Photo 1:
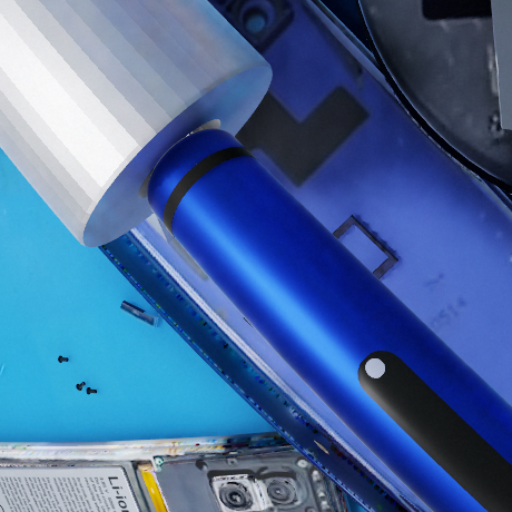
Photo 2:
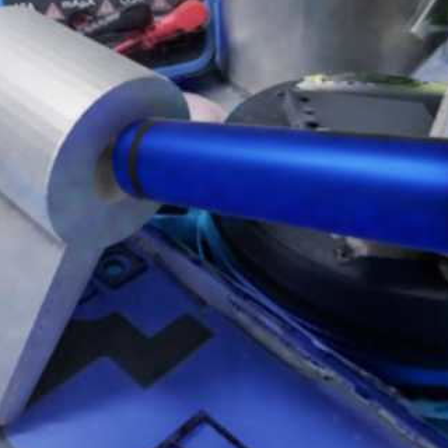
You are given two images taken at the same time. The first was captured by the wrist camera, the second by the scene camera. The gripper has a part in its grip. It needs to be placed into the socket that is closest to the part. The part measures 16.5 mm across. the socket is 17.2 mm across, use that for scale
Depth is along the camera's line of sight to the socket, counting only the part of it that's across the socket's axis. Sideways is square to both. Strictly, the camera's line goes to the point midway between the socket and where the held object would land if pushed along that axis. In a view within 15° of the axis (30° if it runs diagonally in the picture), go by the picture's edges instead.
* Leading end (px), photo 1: x=186, y=166
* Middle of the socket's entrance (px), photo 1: x=179, y=159
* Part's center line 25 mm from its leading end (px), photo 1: x=295, y=283
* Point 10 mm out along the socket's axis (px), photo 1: x=223, y=205
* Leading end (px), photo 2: x=135, y=157
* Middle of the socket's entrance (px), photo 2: x=124, y=165
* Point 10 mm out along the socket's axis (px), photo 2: x=158, y=187
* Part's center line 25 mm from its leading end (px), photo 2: x=236, y=169
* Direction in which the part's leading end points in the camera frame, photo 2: [-0.71, -0.04, 0.70]
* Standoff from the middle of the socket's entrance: 2.2 mm
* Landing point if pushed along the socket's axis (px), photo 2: x=128, y=152
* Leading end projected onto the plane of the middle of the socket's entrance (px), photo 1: x=176, y=156
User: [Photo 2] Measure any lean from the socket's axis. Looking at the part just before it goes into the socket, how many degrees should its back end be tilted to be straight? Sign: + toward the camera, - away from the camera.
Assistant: -9°
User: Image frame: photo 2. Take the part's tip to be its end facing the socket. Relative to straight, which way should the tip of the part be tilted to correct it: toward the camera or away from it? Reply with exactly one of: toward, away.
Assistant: toward
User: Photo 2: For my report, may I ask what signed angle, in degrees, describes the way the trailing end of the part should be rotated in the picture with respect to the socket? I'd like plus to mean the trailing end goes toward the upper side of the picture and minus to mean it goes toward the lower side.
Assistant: -18°
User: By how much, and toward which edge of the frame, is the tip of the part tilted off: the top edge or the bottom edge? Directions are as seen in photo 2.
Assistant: 18° toward the bottom edge
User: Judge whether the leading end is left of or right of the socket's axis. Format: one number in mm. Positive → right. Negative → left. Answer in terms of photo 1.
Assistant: 0.0
